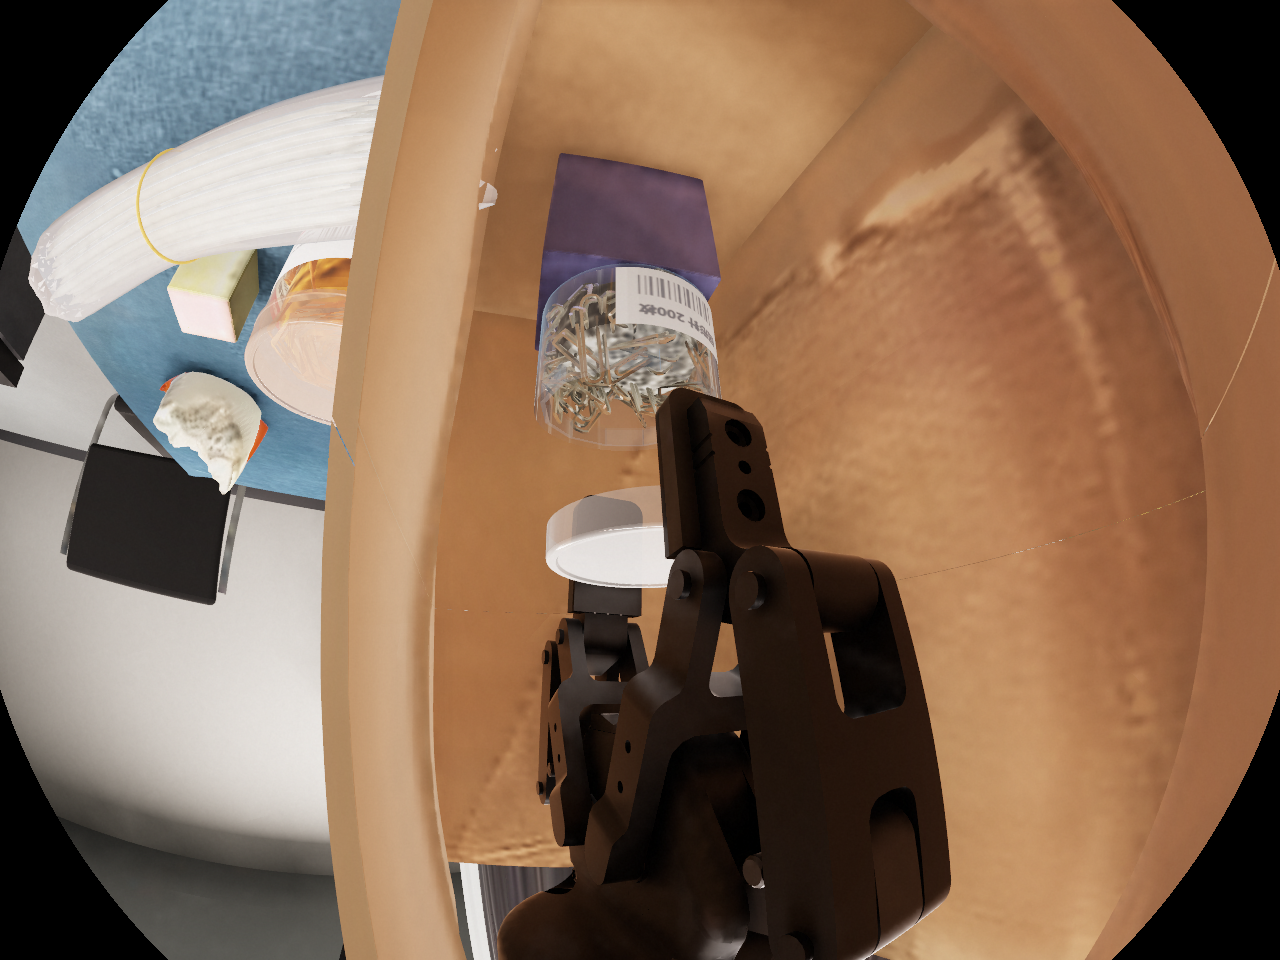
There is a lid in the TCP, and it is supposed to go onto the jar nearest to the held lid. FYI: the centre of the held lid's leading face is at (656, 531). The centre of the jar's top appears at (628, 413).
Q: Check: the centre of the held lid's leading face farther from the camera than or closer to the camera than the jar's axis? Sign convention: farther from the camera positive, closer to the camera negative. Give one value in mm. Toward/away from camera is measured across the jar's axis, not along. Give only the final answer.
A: 0

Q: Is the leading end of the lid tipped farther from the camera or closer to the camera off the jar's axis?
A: farther

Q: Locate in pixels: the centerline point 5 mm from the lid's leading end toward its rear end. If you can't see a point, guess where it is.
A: (657, 549)

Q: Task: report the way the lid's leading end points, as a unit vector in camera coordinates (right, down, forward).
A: [-0.04, -0.90, 0.43]

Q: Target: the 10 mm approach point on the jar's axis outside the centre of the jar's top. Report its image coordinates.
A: (628, 445)

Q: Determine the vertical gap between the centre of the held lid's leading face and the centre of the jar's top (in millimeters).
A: 35

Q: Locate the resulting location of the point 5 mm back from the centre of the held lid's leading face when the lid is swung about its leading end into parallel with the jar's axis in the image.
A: (657, 550)

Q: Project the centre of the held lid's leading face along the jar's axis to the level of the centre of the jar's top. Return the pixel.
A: (652, 412)

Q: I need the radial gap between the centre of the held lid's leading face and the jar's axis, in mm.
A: 7
